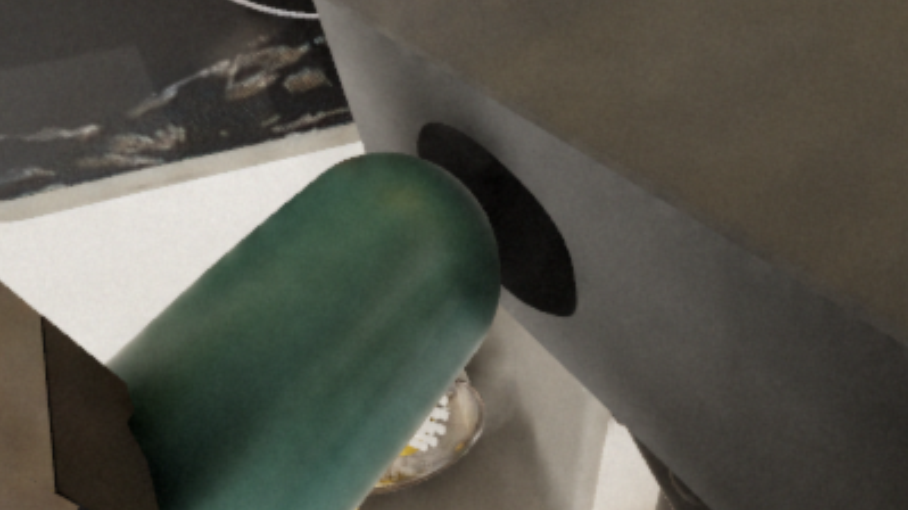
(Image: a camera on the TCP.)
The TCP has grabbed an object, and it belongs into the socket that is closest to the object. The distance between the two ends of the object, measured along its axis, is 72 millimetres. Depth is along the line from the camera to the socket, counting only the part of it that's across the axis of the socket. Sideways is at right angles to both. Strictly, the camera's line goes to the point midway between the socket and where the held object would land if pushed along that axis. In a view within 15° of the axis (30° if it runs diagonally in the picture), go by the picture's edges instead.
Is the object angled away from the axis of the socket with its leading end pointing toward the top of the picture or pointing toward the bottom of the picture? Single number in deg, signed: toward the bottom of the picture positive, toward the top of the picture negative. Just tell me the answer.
-8
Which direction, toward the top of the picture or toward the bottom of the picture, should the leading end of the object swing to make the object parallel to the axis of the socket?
Down
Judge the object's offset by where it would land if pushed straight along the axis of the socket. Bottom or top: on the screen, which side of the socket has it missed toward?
top
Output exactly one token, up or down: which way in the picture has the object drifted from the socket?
up
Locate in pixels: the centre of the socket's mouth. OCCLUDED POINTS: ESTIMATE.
x=489, y=221
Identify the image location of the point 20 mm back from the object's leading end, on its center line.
x=324, y=331
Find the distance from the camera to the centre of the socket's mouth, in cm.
6.4 cm
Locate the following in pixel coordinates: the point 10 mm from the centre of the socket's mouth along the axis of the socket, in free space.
x=421, y=277
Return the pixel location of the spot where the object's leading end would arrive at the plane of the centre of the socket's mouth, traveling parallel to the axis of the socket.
x=467, y=184
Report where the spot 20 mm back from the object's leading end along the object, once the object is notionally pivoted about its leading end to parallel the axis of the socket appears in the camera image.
x=306, y=307
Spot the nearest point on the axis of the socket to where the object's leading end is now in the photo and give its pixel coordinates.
x=482, y=227
